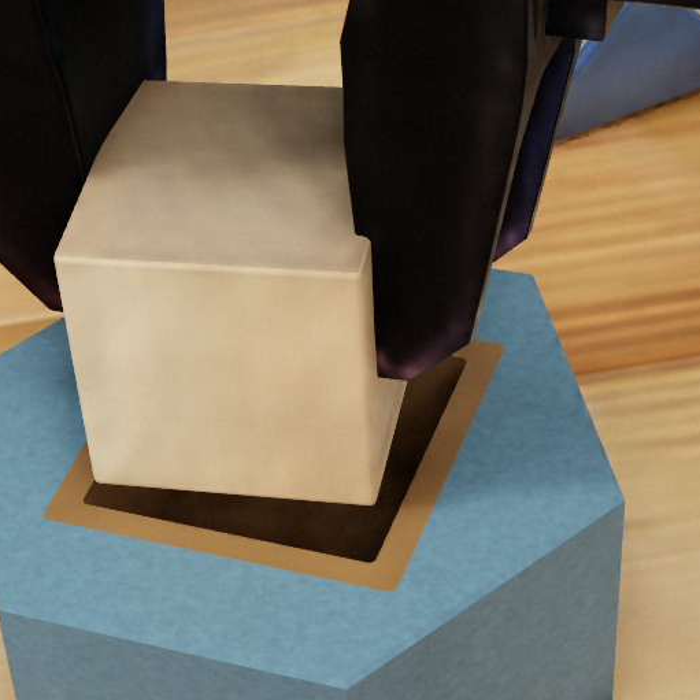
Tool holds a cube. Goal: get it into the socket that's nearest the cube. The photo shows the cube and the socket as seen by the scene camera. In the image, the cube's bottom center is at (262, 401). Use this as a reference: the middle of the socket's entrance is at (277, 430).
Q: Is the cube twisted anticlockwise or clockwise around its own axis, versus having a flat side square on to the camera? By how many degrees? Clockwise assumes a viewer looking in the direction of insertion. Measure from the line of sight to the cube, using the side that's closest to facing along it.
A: clockwise, 16.2 deg
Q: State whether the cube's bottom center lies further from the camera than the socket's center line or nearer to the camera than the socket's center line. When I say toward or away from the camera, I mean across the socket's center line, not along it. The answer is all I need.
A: further
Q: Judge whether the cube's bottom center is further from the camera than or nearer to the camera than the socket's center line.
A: further
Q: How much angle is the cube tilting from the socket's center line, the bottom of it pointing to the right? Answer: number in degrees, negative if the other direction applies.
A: 0.9
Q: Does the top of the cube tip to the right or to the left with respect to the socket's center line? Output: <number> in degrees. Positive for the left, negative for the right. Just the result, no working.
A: 0.9
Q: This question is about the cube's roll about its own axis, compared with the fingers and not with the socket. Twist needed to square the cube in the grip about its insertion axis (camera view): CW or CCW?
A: CW
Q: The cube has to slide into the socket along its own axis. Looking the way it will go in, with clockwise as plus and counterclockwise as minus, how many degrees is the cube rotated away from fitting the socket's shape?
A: -8.0°
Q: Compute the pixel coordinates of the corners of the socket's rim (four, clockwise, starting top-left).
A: (192, 311), (468, 359), (374, 564), (80, 503)
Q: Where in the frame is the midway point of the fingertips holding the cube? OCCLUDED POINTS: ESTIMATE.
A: (259, 287)
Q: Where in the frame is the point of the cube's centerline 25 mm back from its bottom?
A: (241, 208)
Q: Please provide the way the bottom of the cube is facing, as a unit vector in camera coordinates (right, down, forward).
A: [0.14, 0.67, 0.73]
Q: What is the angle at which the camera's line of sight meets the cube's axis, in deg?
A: 49.0 deg
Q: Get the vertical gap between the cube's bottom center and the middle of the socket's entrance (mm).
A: 0.5 mm
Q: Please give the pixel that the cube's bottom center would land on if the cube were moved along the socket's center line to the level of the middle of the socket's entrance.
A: (262, 404)
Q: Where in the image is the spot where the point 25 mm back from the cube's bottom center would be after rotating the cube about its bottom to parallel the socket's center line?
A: (245, 209)
